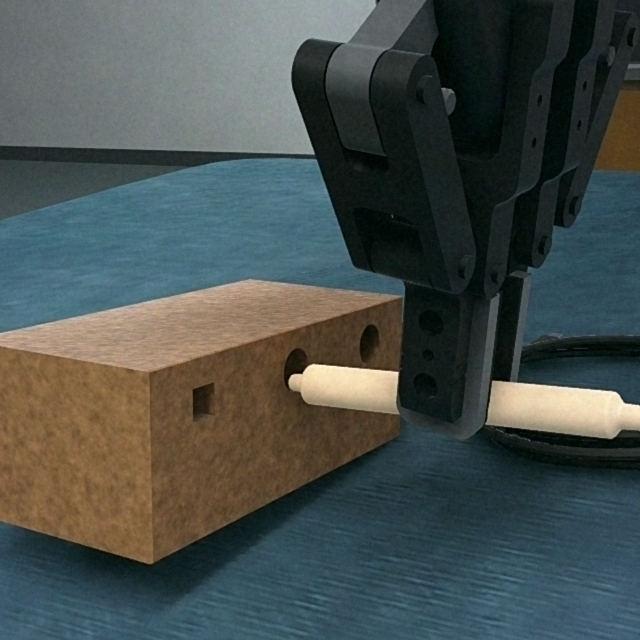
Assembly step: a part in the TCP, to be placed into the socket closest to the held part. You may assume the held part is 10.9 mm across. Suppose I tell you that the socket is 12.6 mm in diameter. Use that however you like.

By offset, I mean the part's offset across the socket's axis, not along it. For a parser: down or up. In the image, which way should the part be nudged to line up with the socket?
up
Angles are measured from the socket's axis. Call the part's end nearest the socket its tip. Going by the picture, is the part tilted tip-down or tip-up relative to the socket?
tip-down
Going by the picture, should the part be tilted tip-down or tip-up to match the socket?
tip-up
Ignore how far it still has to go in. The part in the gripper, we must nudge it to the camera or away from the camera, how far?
Away from the camera, 6 mm.
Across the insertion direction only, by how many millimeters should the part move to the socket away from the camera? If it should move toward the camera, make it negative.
+6 mm
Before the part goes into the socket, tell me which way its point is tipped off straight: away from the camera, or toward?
Away
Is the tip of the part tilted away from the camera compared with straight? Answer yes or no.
yes
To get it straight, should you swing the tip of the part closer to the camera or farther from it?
closer
